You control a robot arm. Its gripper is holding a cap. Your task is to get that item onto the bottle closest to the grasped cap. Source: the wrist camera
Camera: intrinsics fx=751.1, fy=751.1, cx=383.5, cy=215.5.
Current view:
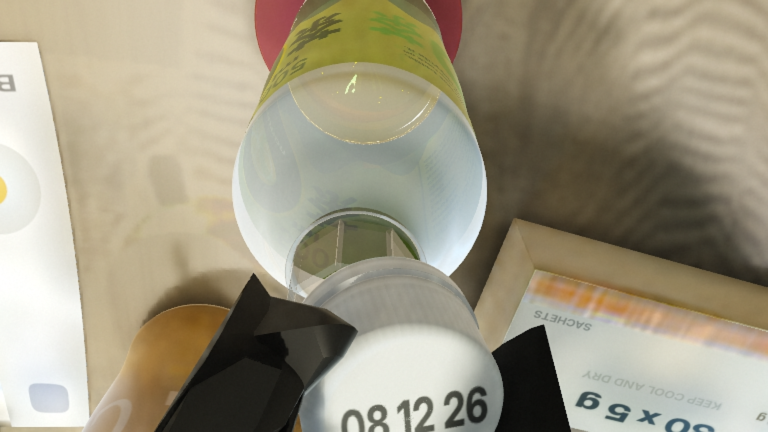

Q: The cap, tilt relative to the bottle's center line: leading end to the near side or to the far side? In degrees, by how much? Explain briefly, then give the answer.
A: Leading end at (380, 339)
20 mm back along its center line: (406, 413)
If it were straight, that would be at (381, 420)
The difference has a component of 5.2 px to the near side
At about 5.34 px/mm, that's 5.2 / 5.34 = 1.0 mm
Its tail end leans asin(1.0 / 20) = 3° that way, so its leading end points to the far side
Final answer: 3° to the far side
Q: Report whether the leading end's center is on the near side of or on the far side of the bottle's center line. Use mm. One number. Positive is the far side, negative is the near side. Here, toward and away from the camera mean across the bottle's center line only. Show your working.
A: Leading end at (380, 339), bottle at (352, 325)
Gap along the axis ≈ 8.5 mm
Pushed straight on, it lands at (380, 311)
Its miss has a component of 14.5 px to the near side
Scale that way ≈ 4.63 px/mm
Offset = 14.5 / 4.63 = 3.1 mm
Final answer: -3.1
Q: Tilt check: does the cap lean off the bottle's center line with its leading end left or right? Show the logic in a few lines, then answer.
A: Leading end at (380, 339)
20 mm back along its center line: (406, 413)
If it were straight, that would be at (381, 420)
The difference has a component of 24.4 px right
At about 6.86 px/mm, that's 24.4 / 6.86 = 3.6 mm
Its tail end leans asin(3.6 / 20) = 10° that way, so its leading end points left
Final answer: Left
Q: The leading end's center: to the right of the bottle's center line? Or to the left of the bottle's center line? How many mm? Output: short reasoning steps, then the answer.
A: Leading end at (380, 339), bottle at (352, 325)
Gap along the axis ≈ 8.5 mm
Pushed straight on, it lands at (380, 311)
Its miss has a component of 27.6 px right
Scale that way ≈ 5.54 px/mm
Offset = 27.6 / 5.54 = 5.0 mm
Final answer: 5.0 mm right
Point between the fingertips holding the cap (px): (388, 318)
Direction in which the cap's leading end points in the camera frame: [-0.19, -0.39, 0.90]
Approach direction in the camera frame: [-0.01, -0.44, 0.90]
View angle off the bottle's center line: 35°
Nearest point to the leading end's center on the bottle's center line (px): (351, 353)
